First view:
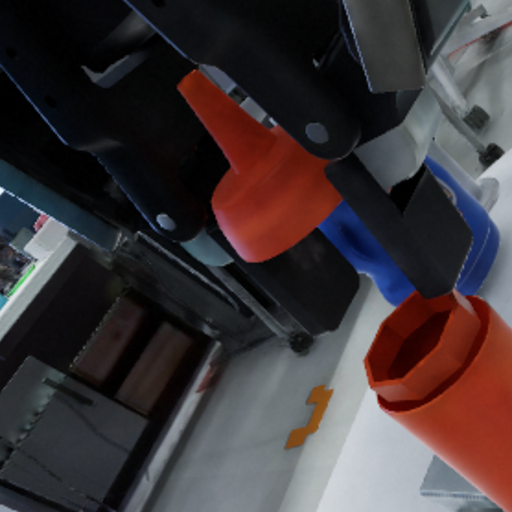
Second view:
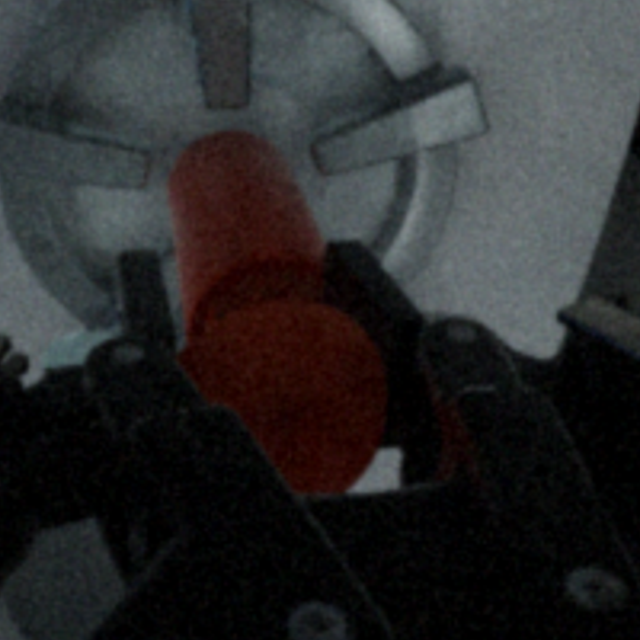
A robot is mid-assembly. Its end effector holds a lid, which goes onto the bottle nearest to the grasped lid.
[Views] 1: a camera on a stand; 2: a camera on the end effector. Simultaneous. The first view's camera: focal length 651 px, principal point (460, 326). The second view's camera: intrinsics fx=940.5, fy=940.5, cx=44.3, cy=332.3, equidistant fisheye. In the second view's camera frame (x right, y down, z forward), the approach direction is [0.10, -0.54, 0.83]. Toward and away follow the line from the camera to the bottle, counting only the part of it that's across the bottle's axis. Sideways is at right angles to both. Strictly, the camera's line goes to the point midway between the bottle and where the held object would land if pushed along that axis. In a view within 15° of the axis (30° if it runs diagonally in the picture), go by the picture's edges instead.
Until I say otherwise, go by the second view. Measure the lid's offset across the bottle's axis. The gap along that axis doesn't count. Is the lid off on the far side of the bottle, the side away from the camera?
No
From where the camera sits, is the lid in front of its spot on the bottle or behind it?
in front
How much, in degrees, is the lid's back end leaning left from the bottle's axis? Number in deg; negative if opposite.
-6
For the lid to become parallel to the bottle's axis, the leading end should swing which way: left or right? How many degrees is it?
Right, 6 deg
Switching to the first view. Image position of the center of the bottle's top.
(409, 333)
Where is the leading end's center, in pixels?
(303, 202)
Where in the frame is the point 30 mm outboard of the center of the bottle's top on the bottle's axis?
(305, 250)
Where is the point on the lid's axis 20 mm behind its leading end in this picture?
(231, 132)
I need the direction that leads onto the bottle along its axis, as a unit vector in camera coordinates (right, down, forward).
[0.65, 0.56, 0.51]
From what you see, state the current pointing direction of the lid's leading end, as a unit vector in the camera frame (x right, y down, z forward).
[0.58, 0.58, 0.57]
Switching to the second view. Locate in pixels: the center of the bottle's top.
(276, 354)
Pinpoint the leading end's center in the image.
(272, 396)
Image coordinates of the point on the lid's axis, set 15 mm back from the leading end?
(292, 459)
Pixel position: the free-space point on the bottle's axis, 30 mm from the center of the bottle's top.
(293, 455)
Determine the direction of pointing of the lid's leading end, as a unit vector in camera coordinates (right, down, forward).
[0.00, -0.55, 0.84]
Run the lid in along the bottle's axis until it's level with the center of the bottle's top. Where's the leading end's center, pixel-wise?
(255, 287)
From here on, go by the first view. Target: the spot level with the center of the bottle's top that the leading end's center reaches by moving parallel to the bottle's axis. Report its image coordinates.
(409, 292)
